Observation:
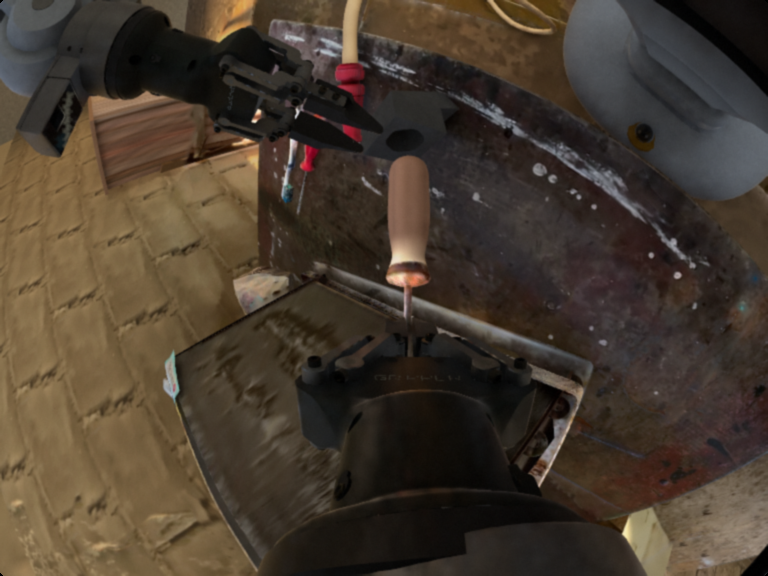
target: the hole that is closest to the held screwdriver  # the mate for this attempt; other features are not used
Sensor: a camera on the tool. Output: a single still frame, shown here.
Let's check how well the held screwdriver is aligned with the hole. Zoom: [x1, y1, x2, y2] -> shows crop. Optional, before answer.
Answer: [280, 90, 510, 320]
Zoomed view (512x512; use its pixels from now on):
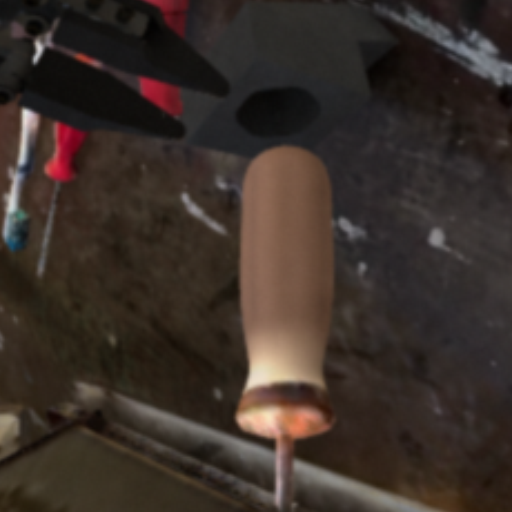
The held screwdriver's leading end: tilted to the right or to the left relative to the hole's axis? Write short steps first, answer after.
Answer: Leading end at (286, 160)
50 mm back along its center line: (287, 280)
If it were straight, that would be at (305, 280)
The difference has a component of 17.4 px to the left
At about 2.93 px/mm, that's 17.4 / 2.93 = 5.9 mm
Its back end leans asin(5.9 / 50) = 7° that way, so its leading end points to the right
Answer: right
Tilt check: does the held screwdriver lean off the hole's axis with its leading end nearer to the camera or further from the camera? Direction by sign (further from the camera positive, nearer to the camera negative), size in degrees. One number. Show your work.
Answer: If it were straight, the held screwdriver would be seen about 56° from end-on
It's seen about 55° from end-on
Its back end leans 56 - 55 = 1° nearer to the camera, so its leading end points further from the camera
Answer: 1
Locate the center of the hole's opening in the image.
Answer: (278, 113)
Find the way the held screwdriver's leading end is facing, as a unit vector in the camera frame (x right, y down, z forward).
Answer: [0.02, -0.97, 0.22]
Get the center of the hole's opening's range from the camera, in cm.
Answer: 29.0 cm
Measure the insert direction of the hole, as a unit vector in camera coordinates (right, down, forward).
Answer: [-0.10, -0.97, 0.22]
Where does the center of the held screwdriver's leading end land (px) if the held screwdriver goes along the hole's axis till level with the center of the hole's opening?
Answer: (278, 113)
